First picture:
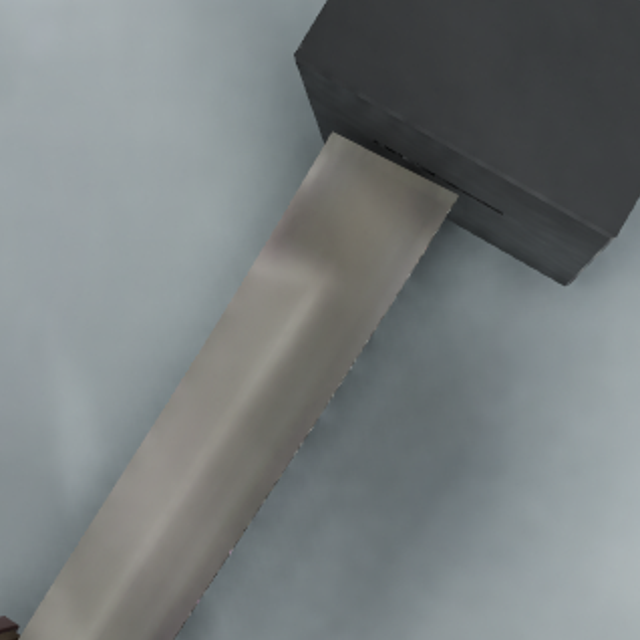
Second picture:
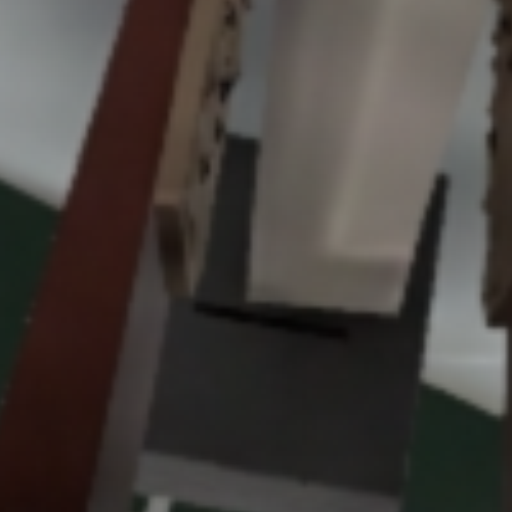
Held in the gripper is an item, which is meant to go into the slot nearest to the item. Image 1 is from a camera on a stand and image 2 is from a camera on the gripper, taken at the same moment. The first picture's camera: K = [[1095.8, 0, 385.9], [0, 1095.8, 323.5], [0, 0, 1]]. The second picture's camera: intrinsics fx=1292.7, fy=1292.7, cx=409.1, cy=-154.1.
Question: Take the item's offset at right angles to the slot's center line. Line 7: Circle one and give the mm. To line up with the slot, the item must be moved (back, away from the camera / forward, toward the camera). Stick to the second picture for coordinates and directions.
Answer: Forward, toward the camera, 3 mm

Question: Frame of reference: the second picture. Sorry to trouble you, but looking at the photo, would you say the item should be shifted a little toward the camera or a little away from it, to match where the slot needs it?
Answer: toward

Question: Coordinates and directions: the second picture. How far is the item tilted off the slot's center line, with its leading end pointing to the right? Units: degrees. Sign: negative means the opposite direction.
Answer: -1

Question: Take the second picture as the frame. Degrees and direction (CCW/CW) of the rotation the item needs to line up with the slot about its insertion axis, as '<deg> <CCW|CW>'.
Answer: 4 CW

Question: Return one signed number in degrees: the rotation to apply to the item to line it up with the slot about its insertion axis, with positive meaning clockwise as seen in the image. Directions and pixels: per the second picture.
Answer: 4

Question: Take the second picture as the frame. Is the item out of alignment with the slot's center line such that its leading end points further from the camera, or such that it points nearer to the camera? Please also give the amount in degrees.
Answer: 2° nearer

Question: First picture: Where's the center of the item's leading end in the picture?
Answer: (396, 160)

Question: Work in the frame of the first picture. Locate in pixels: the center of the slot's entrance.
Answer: (437, 176)

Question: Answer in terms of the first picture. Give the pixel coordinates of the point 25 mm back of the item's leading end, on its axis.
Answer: (322, 284)

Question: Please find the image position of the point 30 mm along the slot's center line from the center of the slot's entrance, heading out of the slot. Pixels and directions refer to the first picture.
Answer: (346, 329)

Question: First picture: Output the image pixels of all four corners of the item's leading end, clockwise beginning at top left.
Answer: (335, 125), (458, 194), (458, 196), (337, 127)

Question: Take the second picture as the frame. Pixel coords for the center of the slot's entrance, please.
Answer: (270, 321)

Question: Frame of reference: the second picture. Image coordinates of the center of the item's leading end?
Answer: (323, 305)

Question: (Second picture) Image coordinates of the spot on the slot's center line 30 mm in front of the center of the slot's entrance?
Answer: (270, 257)

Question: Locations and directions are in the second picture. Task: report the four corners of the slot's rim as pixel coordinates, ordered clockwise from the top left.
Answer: (195, 301), (348, 329), (346, 341), (192, 312)

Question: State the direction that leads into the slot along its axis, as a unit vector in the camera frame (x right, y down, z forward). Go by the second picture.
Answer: [-0.08, 0.60, 0.80]

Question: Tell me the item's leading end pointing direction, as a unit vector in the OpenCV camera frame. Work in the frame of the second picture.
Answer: [-0.10, 0.62, 0.77]

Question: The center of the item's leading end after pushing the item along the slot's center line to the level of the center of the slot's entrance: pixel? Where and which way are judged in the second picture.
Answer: (323, 305)

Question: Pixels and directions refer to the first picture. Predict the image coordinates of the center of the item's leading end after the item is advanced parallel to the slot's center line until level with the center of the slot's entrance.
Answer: (397, 159)
